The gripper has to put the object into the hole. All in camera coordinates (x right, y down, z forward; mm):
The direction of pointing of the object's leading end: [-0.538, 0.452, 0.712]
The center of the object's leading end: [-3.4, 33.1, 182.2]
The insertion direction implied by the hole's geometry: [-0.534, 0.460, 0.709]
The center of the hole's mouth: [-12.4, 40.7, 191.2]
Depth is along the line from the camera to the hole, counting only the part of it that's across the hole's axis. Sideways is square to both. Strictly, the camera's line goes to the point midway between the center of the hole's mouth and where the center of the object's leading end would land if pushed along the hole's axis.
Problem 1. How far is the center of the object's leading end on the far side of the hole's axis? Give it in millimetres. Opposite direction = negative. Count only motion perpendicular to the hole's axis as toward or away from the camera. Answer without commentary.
2
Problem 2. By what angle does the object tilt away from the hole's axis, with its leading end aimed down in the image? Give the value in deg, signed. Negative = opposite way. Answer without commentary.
-1
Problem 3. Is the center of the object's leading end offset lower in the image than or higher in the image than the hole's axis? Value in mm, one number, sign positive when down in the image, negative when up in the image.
0
